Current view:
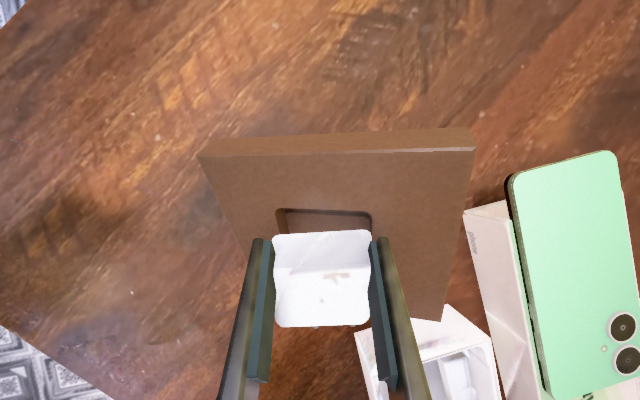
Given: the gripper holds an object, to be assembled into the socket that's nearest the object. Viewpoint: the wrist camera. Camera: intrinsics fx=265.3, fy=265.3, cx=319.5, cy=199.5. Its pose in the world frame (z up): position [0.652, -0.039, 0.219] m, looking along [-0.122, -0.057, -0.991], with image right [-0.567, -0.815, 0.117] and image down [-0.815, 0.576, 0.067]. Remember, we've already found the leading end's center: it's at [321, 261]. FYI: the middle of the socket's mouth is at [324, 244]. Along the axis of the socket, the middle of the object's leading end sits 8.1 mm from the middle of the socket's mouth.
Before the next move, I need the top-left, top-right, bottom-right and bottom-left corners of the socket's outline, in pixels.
[268, 207], [370, 211], [374, 278], [289, 269]

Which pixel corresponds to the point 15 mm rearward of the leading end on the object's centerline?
[321, 288]

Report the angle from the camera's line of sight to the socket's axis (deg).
49.4

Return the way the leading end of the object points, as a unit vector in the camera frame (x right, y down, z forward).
[0.01, -0.61, 0.79]

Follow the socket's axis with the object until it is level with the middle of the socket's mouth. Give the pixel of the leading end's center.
[325, 248]

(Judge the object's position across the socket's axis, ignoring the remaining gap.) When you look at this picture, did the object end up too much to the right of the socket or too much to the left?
right

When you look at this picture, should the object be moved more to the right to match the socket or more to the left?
left

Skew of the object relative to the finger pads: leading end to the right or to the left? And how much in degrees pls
1.4° right

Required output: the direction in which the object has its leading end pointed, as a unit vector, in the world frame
[0.40, -0.41, -0.82]

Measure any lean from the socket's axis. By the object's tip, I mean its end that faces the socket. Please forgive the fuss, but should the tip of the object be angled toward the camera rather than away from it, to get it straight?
Yes

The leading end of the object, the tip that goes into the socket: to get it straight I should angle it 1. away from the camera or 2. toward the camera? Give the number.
2

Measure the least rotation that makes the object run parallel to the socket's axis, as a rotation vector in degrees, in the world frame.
[-10, 5, -8]

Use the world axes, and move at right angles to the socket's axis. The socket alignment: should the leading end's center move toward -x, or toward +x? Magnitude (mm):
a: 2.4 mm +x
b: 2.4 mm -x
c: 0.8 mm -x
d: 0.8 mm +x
a

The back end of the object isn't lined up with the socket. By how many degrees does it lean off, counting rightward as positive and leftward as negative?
+13.5°

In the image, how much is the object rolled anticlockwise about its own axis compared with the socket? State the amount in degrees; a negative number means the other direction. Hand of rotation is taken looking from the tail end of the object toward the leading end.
-3.9
